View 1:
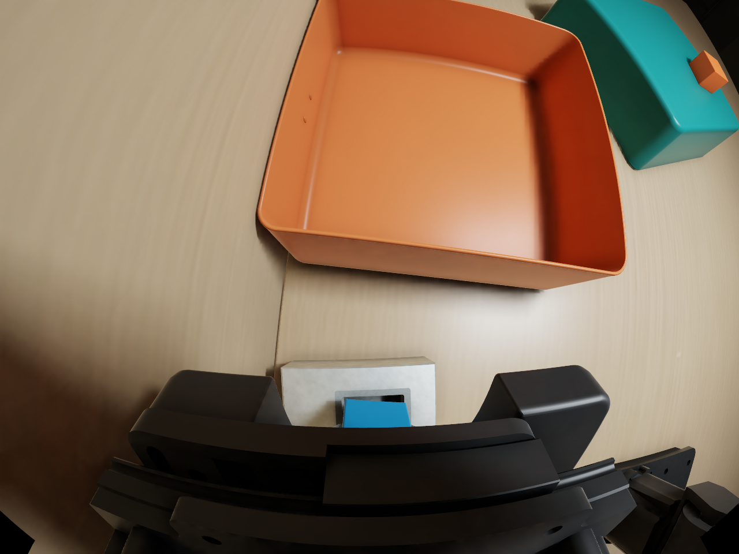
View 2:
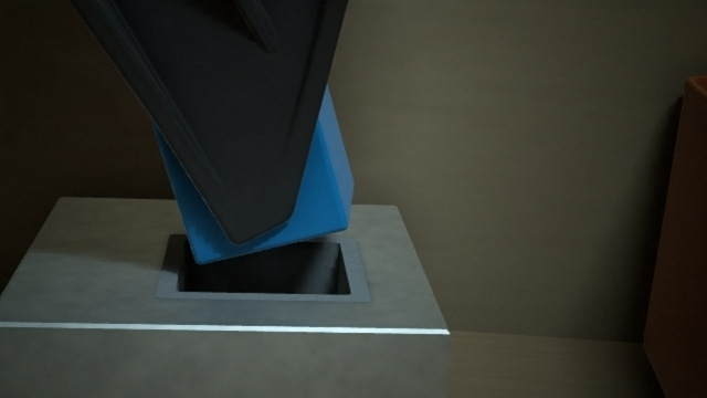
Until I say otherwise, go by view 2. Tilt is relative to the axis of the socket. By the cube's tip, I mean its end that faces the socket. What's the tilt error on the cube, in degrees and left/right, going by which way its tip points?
17° right

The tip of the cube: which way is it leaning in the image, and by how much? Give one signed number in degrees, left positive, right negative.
-17°

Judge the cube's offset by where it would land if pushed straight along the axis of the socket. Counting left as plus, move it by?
3 mm

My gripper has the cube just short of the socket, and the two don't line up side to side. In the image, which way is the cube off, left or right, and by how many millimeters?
Right, 3 mm
